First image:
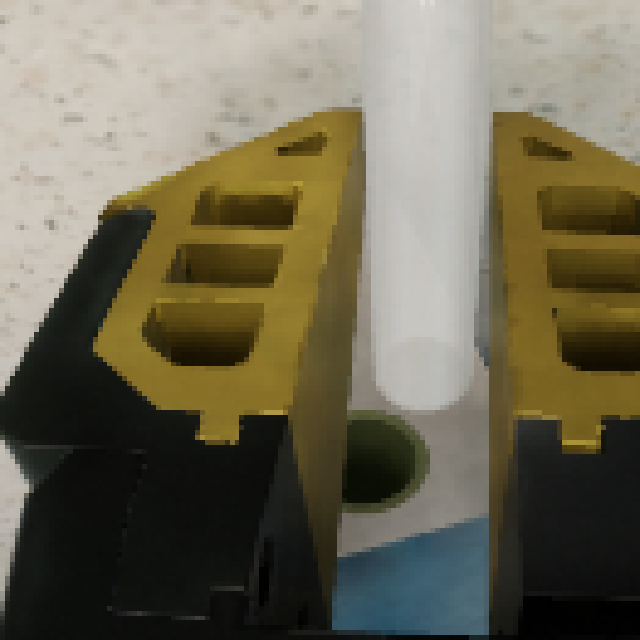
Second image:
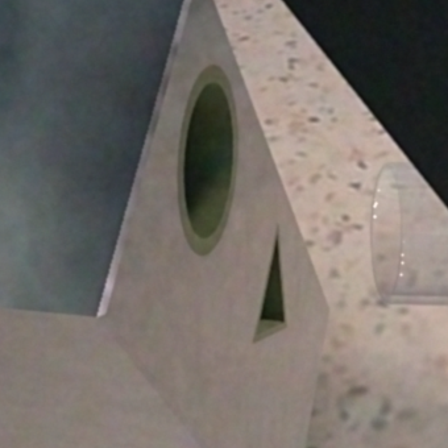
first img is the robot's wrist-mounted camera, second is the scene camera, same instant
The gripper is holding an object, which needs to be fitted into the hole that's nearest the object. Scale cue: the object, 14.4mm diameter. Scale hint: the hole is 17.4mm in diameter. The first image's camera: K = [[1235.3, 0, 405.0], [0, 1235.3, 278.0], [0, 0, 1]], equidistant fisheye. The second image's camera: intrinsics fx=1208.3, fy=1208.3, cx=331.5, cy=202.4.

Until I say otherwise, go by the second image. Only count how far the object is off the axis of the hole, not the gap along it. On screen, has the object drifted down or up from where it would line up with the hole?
Down

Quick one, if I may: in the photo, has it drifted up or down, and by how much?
Down, 6.3 mm

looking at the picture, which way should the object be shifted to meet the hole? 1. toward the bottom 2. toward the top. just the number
2

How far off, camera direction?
7.0 mm too close to the camera.

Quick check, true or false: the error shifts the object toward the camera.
True

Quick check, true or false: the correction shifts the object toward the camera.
False

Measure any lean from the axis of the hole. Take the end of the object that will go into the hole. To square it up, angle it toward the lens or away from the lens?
Toward the lens

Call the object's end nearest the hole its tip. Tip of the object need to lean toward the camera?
Yes

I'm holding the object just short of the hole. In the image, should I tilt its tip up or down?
Up

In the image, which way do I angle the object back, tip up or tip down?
Tip up

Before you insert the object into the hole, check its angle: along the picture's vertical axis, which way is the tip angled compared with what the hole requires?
Down
